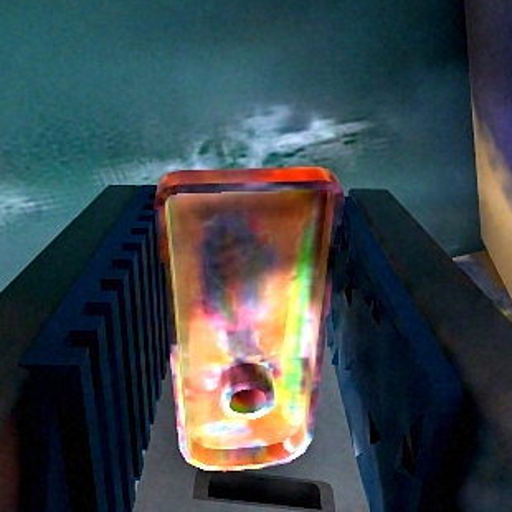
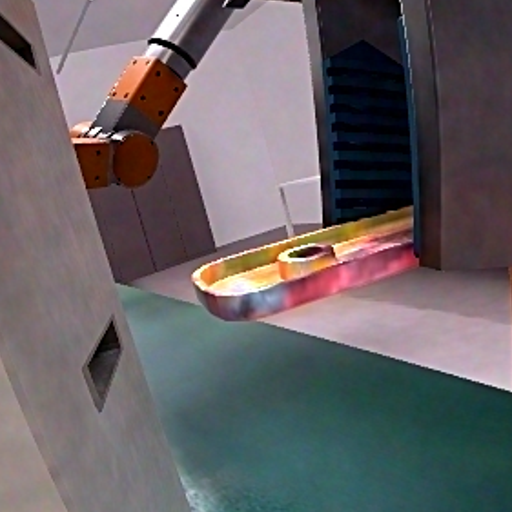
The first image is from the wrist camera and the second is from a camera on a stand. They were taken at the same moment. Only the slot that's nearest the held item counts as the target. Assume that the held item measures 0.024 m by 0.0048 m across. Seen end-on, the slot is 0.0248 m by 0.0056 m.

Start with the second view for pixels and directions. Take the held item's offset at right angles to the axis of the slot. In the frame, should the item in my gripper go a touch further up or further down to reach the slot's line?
down

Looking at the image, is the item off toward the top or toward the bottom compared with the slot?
It's off toward the top of the image.

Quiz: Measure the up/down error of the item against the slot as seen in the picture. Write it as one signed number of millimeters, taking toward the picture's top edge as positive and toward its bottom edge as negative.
+4.8 mm

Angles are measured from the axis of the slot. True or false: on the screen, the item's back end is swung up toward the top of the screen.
True

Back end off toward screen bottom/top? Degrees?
Toward screen top, 2°

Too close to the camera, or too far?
Too far.

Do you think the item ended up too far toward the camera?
No

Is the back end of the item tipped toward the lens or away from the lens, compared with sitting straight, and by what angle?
Away from the lens, 10°
